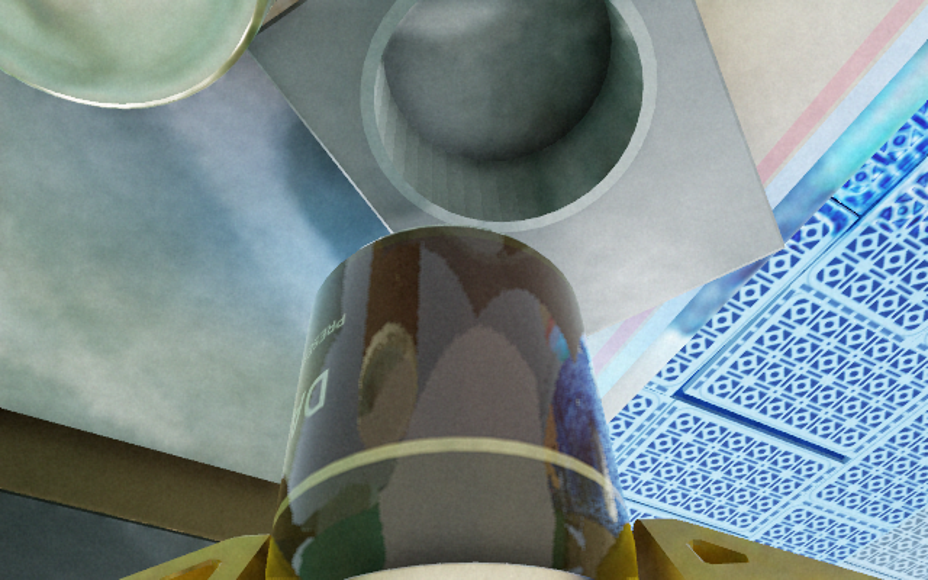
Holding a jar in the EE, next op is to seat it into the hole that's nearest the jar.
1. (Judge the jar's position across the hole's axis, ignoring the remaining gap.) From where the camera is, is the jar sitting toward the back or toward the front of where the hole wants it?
back

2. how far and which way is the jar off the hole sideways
16 mm left

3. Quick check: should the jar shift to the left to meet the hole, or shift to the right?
It should shift to the right.

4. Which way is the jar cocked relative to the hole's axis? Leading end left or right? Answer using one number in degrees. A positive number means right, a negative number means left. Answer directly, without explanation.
0
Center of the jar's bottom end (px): (445, 318)
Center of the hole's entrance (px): (508, 107)
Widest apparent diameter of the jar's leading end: 249 px
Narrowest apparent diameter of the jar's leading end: 176 px
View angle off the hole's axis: 23°
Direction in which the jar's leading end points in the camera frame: [-0.04, -0.68, 0.73]
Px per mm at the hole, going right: 5.3
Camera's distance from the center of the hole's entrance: 13.4 cm
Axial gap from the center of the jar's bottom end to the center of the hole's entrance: 27 mm
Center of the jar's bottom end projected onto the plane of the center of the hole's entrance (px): (443, 238)
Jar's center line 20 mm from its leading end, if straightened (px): (447, 397)
